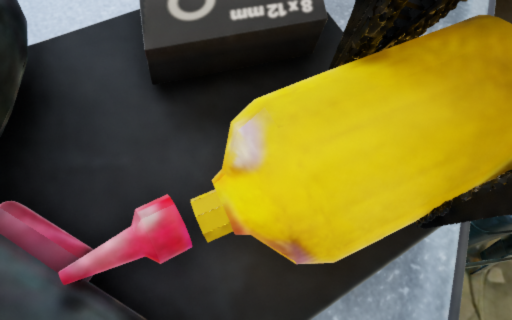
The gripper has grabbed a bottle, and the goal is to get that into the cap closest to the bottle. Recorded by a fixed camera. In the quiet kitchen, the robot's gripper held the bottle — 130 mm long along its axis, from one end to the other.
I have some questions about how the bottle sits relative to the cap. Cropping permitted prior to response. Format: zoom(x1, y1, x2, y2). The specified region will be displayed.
zoom(120, 90, 350, 320)
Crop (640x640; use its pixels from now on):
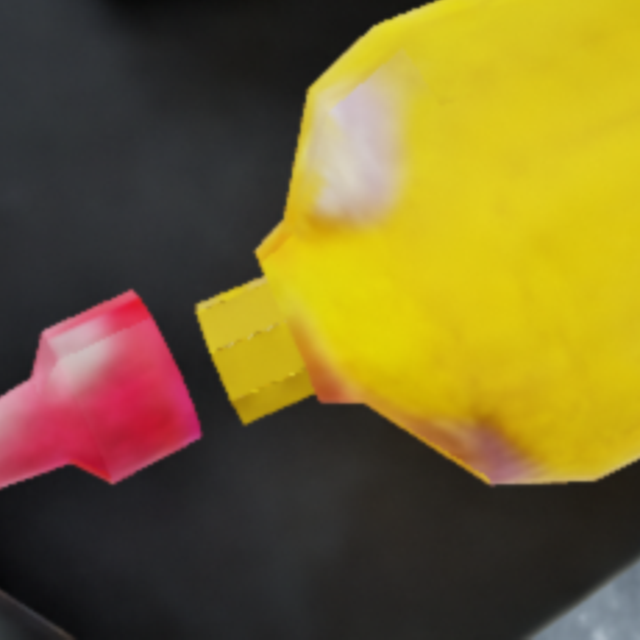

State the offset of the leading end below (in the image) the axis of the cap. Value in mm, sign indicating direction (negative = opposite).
3

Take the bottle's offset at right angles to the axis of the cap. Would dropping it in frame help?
No

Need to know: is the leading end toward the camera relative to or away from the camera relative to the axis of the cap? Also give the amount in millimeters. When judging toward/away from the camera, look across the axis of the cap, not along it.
Can't tell exactly from this view: somewhere between 9 mm toward and 2 mm away. A closer look or another angle would help.

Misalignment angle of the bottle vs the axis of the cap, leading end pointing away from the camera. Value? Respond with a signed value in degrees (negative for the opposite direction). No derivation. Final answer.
14

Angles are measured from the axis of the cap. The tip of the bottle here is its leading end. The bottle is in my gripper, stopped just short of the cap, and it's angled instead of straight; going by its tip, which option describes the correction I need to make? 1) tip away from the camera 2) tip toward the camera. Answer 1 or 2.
2

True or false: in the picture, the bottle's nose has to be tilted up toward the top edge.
False

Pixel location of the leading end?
(220, 363)

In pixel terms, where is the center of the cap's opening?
(163, 365)

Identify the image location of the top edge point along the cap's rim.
(135, 301)

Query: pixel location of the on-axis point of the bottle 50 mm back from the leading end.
(596, 200)

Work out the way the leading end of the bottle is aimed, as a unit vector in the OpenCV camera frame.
[-0.91, 0.38, -0.13]

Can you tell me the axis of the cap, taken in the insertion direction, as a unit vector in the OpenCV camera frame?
[-0.85, 0.37, -0.37]

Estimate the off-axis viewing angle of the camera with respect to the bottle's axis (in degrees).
86°

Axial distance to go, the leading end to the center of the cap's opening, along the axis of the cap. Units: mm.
5 mm

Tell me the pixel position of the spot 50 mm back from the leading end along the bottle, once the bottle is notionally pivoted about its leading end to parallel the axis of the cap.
(554, 205)

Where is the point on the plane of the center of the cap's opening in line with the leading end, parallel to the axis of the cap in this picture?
(178, 383)

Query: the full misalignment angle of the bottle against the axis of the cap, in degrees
14°
